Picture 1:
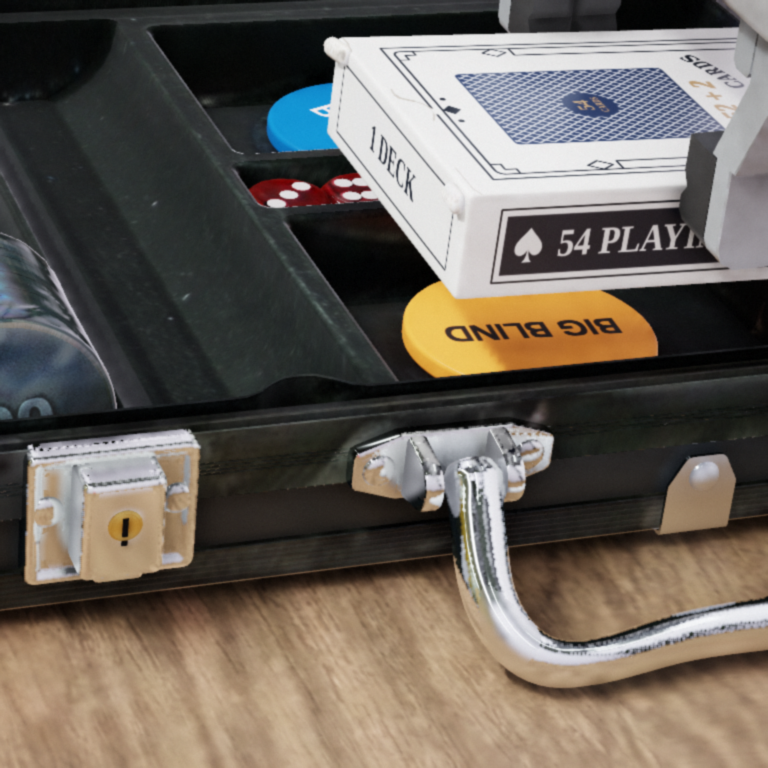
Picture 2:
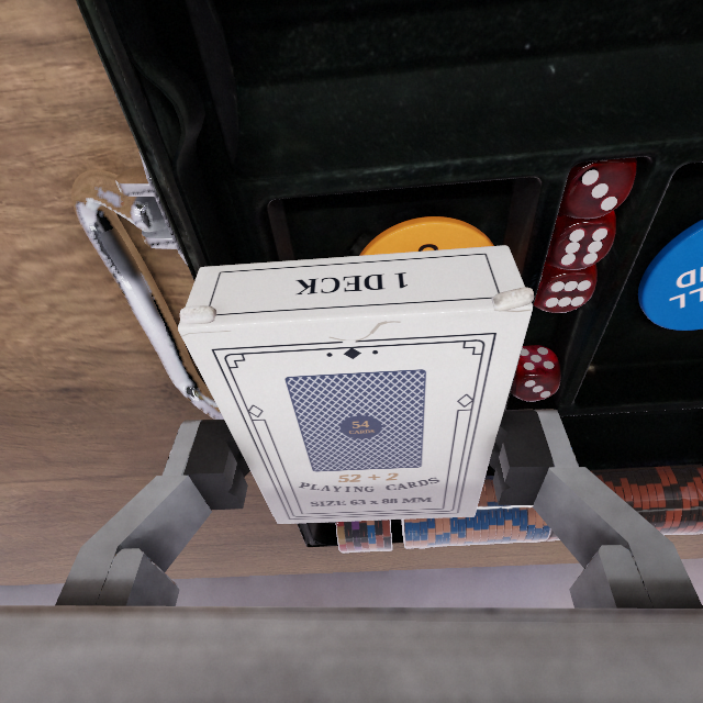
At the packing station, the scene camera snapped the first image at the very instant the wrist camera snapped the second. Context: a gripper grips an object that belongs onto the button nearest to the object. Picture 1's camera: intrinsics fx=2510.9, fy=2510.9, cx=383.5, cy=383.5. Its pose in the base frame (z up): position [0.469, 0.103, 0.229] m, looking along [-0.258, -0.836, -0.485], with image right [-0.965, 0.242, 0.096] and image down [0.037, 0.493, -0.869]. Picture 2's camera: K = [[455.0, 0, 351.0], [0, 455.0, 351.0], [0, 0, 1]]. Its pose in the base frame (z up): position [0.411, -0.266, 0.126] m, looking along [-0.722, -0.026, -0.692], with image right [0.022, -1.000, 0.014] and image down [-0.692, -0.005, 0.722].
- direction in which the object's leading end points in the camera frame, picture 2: [0.00, -0.74, 0.68]
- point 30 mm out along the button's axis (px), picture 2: (439, 357)

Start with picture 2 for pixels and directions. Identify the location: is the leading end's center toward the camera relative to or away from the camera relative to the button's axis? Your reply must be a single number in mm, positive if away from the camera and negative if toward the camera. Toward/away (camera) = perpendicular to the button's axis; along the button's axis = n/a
+1.8

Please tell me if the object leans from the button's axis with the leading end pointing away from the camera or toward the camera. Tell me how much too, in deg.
toward, 1.0°

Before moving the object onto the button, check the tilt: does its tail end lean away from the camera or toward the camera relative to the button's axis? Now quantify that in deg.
away, 1.0°
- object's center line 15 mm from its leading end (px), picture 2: (365, 435)
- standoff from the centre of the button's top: 36.6 mm
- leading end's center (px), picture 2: (364, 388)
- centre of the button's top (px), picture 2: (425, 290)
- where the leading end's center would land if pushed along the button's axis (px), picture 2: (360, 303)

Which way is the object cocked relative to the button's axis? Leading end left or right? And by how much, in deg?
right, 1.0°
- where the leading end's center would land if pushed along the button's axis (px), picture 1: (593, 381)
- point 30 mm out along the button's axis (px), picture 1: (551, 184)
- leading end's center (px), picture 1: (622, 200)
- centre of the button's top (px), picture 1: (531, 327)

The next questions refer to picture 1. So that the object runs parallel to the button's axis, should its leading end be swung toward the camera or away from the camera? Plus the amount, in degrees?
toward, 0.3°
